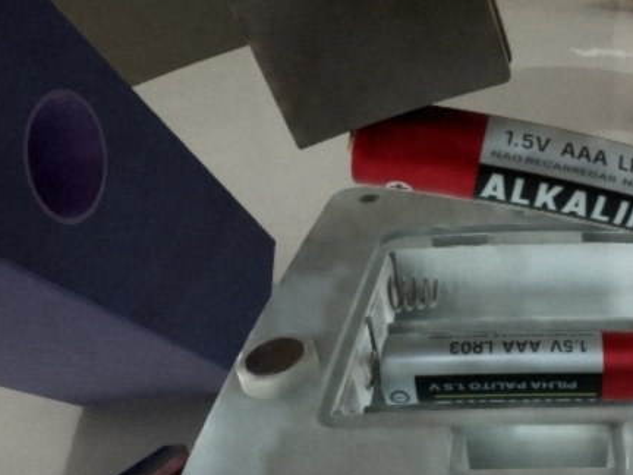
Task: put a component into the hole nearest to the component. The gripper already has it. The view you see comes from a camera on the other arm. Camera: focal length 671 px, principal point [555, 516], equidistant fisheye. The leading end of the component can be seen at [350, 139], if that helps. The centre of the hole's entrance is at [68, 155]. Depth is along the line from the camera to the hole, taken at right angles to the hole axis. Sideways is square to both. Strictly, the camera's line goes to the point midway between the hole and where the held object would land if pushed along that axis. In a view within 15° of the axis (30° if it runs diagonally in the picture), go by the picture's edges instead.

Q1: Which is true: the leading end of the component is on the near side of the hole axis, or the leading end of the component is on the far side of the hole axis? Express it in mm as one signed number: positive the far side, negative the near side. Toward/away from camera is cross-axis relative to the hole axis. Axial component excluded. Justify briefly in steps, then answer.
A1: Leading end at [350, 139], hole at [68, 155]
Gap along the axis ≈ 32.9 mm
Pushed straight in, it lands at [105, 186]
Its miss has a component of 31.8 px to the far side
Scale that way ≈ 4.72 px/mm
Offset = 31.8 / 4.72 = 6.7 mm
So: +6.7
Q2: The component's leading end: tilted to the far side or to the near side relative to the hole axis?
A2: near side
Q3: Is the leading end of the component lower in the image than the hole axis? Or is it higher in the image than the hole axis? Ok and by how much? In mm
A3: 5.0 mm lower
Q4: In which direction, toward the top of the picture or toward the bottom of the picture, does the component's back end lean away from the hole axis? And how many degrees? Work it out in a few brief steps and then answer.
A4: Leading end at [350, 139]
30 mm back along its center line: [614, 185]
If it were straight, that would be at [625, 127]
The difference has a component of 59.2 px toward the bottom of the picture
At about 8.59 px/mm, that's 59.2 / 8.59 = 6.9 mm
Its back end leans asin(6.9 / 30) = 13° that way, so its leading end points toward the top of the picture
So: 13° down
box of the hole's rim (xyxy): [27, 94, 103, 218]
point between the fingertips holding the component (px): [405, 91]
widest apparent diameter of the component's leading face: 87 px
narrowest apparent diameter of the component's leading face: 16 px
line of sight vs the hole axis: 53°
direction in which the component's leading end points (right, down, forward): [-0.97, -0.13, -0.21]
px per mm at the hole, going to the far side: 5.0
